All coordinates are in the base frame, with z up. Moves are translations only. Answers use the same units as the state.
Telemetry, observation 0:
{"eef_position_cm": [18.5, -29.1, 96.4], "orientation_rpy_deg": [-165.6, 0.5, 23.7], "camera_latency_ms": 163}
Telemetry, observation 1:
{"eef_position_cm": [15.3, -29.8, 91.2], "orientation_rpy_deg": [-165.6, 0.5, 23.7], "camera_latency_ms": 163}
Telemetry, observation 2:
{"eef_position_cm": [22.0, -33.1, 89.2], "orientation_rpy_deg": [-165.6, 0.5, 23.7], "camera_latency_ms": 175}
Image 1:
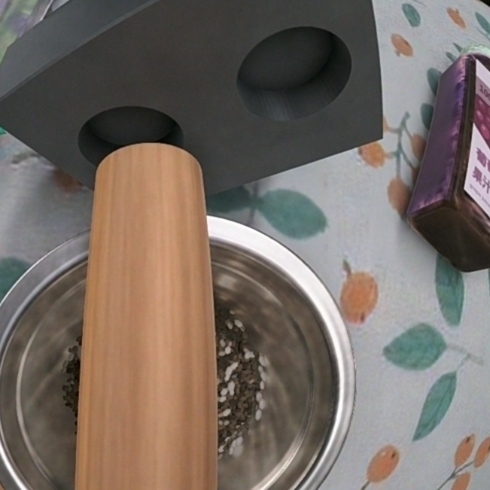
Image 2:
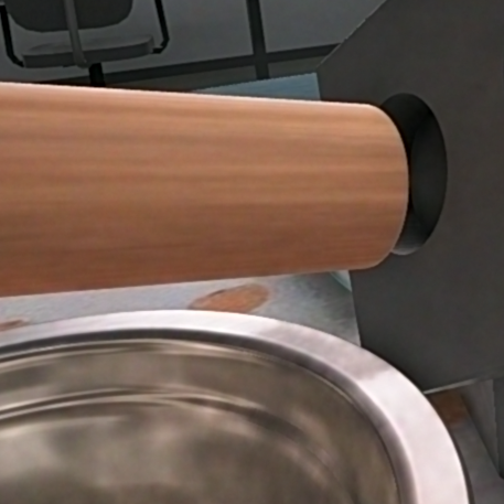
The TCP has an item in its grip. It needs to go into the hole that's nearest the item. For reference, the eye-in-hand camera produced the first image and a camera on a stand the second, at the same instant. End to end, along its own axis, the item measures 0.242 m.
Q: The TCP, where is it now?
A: [22.0, -33.1, 89.2]
